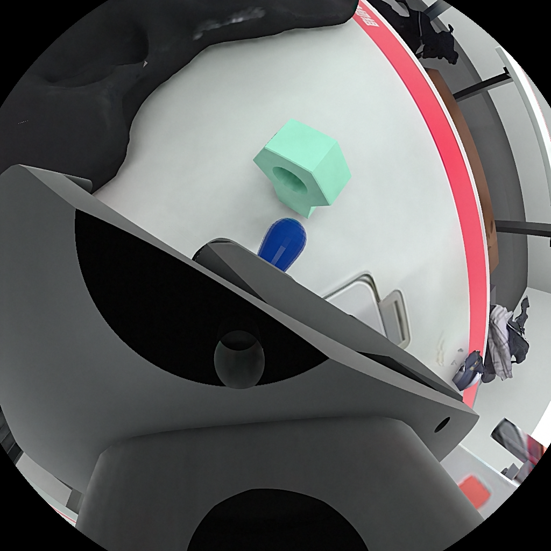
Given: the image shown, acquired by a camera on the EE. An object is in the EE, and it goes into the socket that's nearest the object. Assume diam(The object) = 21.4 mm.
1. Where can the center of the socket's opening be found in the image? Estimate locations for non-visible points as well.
(289, 180)

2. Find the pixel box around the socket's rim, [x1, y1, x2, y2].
[272, 166, 307, 194]

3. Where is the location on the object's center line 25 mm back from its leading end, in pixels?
(272, 261)

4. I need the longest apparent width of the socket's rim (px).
43 px

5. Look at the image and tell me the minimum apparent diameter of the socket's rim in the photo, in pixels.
14 px

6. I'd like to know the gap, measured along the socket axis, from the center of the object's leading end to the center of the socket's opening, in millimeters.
15 mm

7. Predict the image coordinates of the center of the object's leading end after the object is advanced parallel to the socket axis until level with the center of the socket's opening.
(312, 198)

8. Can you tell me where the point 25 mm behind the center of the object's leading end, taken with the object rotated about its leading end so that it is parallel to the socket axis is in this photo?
(268, 259)

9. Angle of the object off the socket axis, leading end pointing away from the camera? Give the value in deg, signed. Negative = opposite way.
1

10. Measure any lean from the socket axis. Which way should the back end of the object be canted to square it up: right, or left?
It should be canted left.
